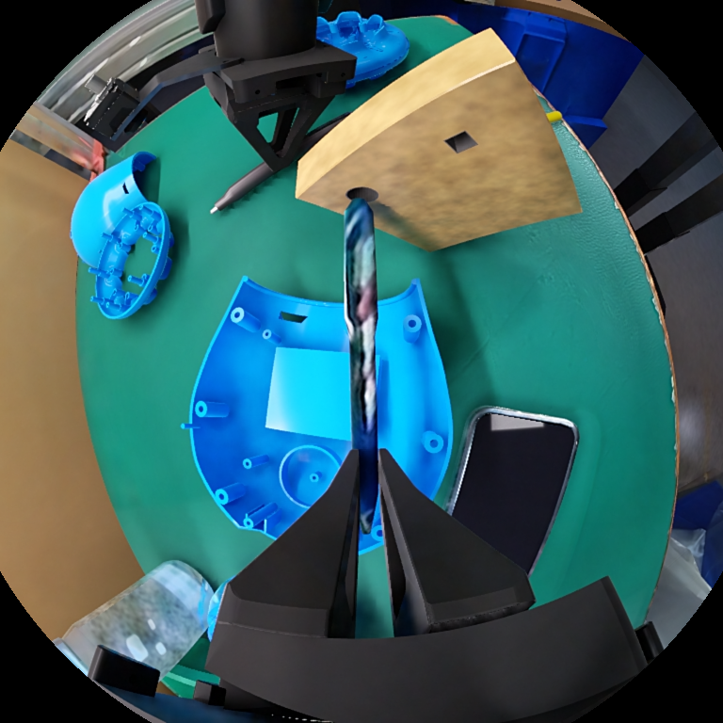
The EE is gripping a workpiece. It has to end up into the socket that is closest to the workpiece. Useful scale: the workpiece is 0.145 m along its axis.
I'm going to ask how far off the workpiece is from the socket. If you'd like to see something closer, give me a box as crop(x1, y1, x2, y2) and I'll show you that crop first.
crop(300, 160, 440, 300)
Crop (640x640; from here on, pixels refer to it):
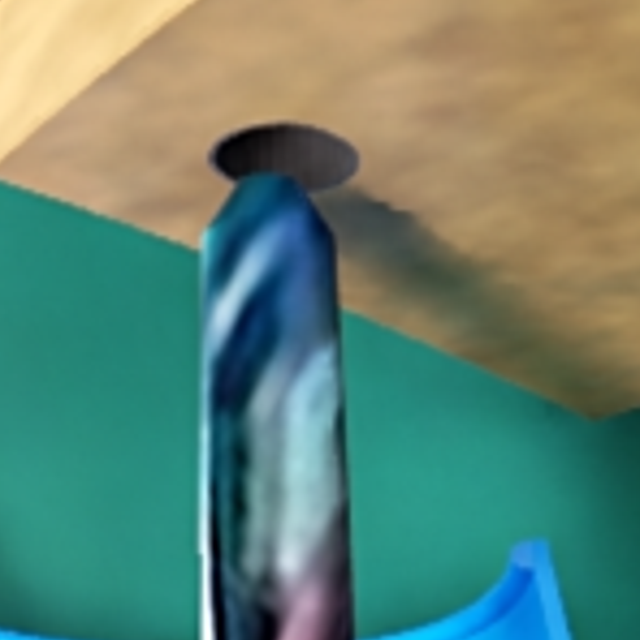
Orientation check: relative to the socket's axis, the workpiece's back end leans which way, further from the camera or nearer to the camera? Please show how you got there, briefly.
If it were straight, the workpiece would be seen about 56° from end-on
It's seen about 60° from end-on
Its back end leans 60 - 56 = 4° further from the camera, so its leading end points nearer to the camera
So: further
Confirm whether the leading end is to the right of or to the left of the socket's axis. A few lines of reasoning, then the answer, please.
Leading end at (268, 184), socket at (284, 159)
Gap along the axis ≈ 3.2 mm
Pushed straight in, it lands at (268, 158)
Its miss has a component of 16.3 px to the left
Scale that way ≈ 10.85 px/mm
Offset = 16.3 / 10.85 = 1.5 mm
So: left
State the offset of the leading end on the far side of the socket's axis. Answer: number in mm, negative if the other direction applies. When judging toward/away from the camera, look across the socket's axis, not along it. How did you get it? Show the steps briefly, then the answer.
Leading end at (268, 184), socket at (284, 159)
Gap along the axis ≈ 3.2 mm
Pushed straight in, it lands at (268, 158)
Its miss has a component of 2.2 px nearer to the camera
Scale that way ≈ 5.81 px/mm
Offset = 2.2 / 5.81 = 0.4 mm
So: -0.4
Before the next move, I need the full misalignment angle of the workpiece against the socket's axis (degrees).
4
